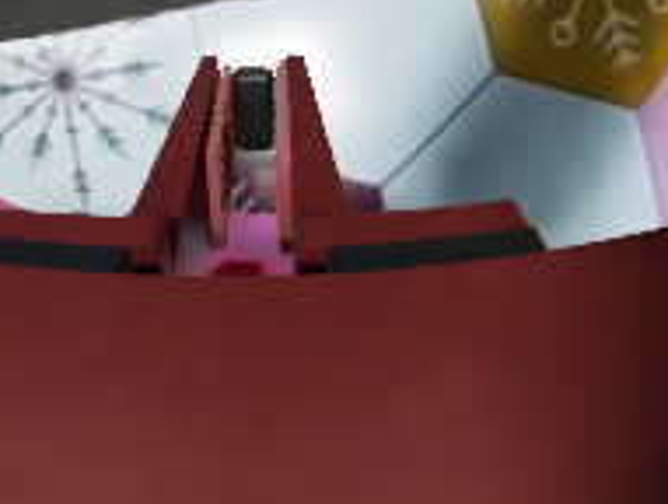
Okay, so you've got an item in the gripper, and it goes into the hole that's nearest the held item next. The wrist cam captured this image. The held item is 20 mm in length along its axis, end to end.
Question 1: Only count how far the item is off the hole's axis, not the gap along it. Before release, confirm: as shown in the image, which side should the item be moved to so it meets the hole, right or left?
Left
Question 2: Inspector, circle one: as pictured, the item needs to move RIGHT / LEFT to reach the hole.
Left
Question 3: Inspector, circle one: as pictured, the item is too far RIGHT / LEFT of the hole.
Right
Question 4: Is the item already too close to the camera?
Yes
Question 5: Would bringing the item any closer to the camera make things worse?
Yes
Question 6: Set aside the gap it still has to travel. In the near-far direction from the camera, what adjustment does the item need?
Move it farther from the camera.
